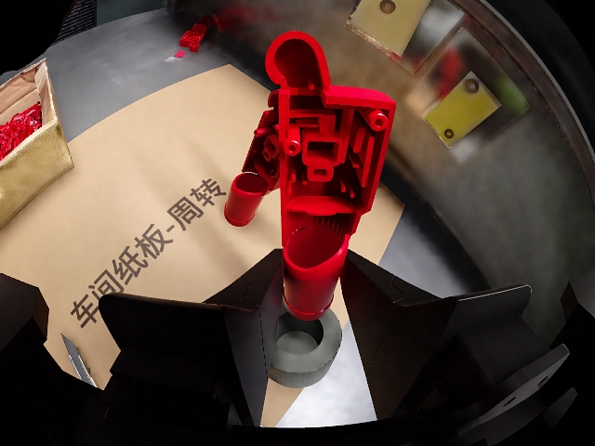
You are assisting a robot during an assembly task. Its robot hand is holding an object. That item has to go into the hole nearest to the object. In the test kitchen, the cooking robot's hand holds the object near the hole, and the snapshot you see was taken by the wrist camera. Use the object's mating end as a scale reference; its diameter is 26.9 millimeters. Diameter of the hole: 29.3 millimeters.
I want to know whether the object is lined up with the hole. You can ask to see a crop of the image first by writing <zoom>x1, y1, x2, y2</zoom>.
<zoom>190, 120, 510, 440</zoom>
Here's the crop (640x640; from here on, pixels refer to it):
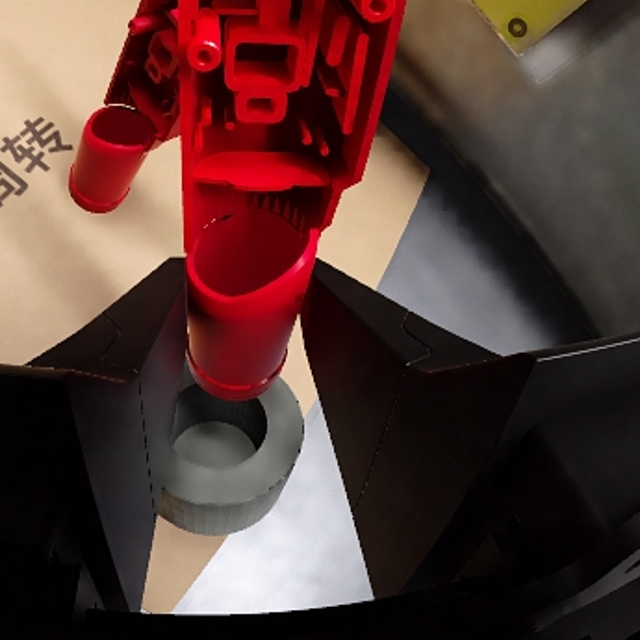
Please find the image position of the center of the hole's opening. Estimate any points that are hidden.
[216, 422]
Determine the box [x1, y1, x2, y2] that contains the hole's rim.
[165, 379, 267, 468]
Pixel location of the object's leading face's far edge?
[238, 320]
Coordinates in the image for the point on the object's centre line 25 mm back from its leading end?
[241, 312]
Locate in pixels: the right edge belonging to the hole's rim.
[267, 425]
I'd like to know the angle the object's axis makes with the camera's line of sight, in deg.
27°
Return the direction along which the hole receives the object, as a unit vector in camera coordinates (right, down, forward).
[-0.03, 0.78, 0.62]
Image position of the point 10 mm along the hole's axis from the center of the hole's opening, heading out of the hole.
[217, 406]
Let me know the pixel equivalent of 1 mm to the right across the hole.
3.5
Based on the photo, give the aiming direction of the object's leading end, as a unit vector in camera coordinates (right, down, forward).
[-0.03, 0.70, 0.71]
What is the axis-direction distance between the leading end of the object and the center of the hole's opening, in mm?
14.3 mm
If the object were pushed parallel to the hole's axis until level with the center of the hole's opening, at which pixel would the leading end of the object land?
[232, 384]
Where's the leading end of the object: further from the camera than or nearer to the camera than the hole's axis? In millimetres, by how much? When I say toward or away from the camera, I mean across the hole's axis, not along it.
further, 13.3 mm
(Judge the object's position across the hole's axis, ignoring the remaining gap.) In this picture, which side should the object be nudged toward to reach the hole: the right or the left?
It should be nudged toward the left.
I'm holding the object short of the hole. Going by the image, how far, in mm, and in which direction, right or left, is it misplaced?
3.7 mm, right
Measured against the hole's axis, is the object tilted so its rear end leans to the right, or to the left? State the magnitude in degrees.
right, 1°
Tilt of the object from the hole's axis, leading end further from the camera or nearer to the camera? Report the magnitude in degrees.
further, 7°
